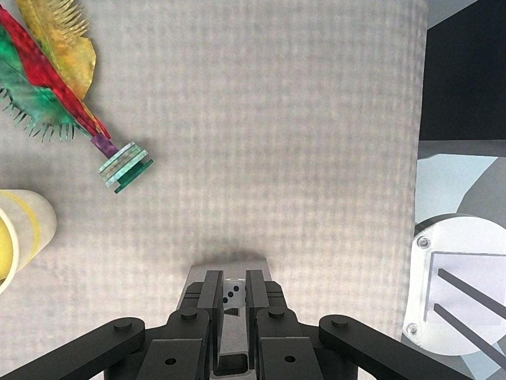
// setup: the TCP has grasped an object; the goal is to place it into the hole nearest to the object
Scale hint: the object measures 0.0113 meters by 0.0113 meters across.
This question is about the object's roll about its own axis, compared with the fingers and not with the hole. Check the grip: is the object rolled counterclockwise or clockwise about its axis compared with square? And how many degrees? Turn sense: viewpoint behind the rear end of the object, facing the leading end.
14 degrees clockwise

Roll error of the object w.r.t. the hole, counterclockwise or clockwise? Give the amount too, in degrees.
13 degrees clockwise

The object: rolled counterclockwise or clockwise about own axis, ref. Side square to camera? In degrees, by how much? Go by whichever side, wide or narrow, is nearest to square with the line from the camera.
14 degrees clockwise

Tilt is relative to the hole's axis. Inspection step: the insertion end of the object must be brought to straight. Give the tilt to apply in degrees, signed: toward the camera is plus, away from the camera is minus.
-16°

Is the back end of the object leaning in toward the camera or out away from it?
away

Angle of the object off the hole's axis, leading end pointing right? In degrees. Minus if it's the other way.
-6
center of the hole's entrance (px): [230, 364]
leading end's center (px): [234, 306]
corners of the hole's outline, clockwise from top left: [214, 356], [247, 352], [248, 372], [212, 376]
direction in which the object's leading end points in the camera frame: [0.01, 0.99, -0.16]
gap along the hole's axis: 26 mm
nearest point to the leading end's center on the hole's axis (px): [224, 307]
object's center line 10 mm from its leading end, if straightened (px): [231, 284]
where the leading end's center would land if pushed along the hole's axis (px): [239, 363]
